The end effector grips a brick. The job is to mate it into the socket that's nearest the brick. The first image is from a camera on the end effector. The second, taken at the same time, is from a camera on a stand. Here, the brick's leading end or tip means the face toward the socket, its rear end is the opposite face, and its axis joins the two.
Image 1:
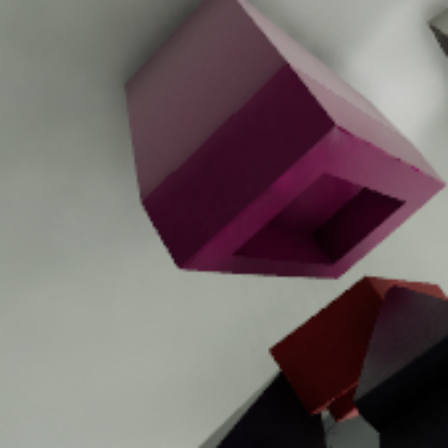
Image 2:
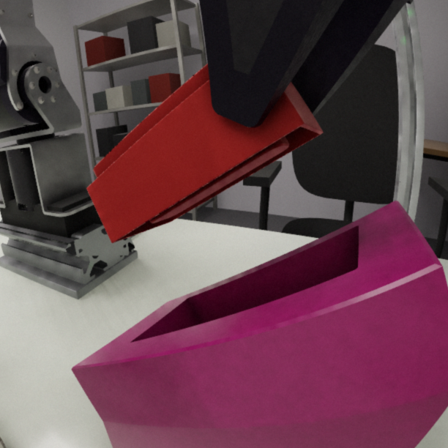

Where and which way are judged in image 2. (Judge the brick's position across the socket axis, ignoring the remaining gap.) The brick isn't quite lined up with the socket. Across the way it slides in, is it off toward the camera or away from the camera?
away

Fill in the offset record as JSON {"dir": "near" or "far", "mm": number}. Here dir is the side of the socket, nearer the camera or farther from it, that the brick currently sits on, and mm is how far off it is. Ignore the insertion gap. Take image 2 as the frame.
{"dir": "far", "mm": 4}

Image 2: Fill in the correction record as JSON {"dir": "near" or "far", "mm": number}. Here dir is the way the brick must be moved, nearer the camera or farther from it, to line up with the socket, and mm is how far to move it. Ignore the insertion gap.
{"dir": "near", "mm": 4}

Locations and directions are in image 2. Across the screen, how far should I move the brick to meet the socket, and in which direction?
6 mm to the left

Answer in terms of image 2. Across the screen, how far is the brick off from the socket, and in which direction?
6 mm to the right

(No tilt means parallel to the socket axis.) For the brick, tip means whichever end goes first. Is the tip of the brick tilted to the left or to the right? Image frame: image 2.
The tip is tilted to the left.

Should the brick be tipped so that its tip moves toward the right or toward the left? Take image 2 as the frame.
Its tip should move toward the right.

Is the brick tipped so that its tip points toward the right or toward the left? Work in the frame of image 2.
Its tip points toward the left.
